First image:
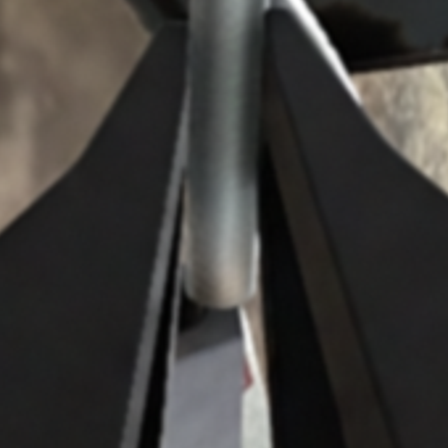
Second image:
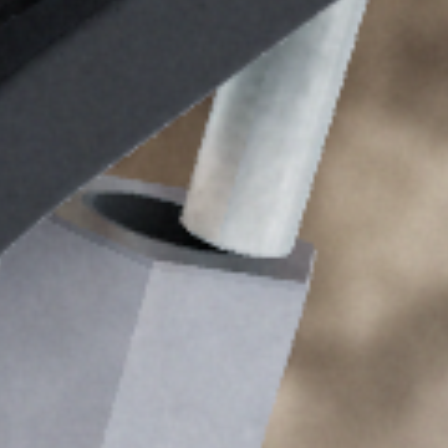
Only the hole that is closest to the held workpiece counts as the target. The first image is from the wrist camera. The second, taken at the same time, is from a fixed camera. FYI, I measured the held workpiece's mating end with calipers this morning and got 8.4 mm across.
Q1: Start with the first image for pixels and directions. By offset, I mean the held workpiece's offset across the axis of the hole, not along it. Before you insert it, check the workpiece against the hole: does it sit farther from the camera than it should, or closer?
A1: Farther
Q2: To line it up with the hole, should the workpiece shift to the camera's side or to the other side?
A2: the camera's side
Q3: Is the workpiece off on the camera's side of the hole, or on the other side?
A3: the other side
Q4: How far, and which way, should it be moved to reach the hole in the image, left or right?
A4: 8 mm left
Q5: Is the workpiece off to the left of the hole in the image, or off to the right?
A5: It's off to the right.
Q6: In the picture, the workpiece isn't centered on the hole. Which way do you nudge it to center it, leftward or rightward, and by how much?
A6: Leftward, 8 mm
